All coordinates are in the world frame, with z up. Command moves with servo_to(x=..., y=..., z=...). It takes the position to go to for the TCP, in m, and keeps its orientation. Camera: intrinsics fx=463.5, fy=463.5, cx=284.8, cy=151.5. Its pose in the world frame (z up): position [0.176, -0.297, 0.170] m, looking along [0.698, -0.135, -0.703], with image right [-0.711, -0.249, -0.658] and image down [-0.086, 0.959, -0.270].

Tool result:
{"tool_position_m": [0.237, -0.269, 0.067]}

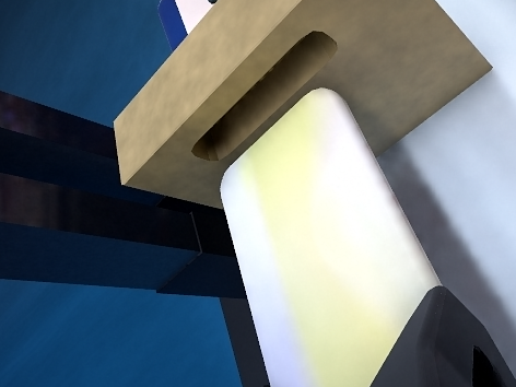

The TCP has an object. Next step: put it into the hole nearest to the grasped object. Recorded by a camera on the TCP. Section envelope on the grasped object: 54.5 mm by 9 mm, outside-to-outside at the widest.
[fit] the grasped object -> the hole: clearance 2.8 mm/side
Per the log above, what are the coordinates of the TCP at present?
[0.237, -0.269, 0.067]
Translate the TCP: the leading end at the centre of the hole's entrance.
servo_to(x=0.236, y=-0.276, z=0.076)
